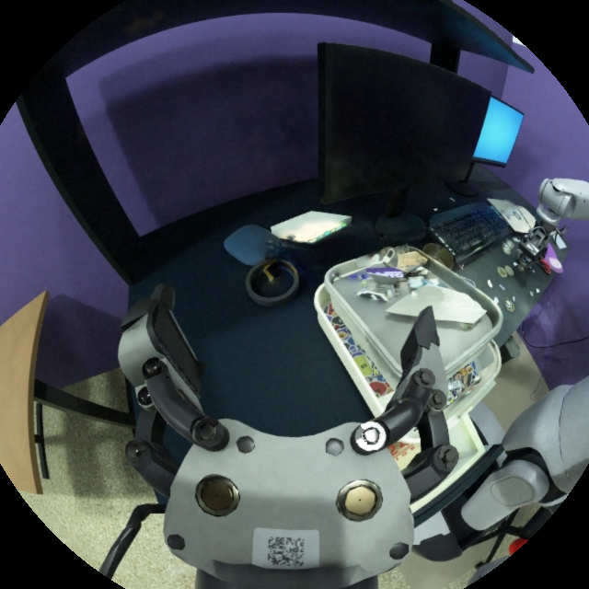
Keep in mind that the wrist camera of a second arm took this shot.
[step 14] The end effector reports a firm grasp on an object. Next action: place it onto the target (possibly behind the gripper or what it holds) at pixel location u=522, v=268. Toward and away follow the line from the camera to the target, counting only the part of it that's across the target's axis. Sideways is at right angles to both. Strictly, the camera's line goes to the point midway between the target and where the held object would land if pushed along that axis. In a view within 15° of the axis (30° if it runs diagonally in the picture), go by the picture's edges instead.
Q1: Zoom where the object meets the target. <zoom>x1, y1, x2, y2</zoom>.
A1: <zoom>470, 220, 570, 320</zoom>
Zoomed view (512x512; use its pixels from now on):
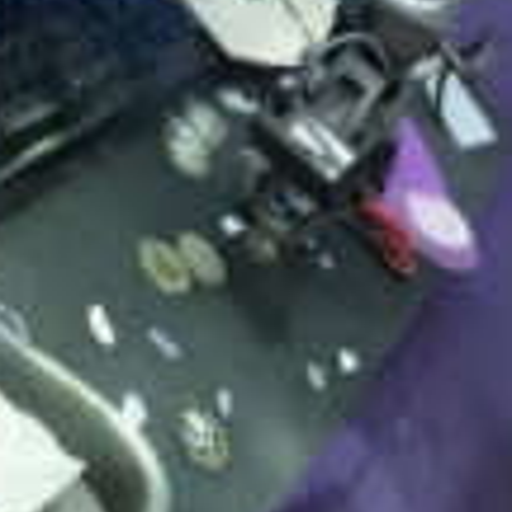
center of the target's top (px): [268, 247]
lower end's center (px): [279, 226]
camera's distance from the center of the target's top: 88.9 cm
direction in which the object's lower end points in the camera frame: [0.13, 0.65, 0.75]
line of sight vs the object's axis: 64 degrees
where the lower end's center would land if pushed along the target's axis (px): [272, 234]
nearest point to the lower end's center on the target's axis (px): [274, 239]
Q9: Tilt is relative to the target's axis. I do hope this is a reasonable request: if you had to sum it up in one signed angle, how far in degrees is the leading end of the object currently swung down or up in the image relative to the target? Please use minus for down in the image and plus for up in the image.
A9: -8°
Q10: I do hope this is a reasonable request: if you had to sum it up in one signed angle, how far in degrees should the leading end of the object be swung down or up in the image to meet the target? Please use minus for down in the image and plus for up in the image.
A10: +8°
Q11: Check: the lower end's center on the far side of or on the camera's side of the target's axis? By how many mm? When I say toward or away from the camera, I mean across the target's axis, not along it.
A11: Hard to tell from this view: somewhere between 5.0 mm to the camera's side and 25.0 mm to the far side. I'd look again from closer, or from another side.
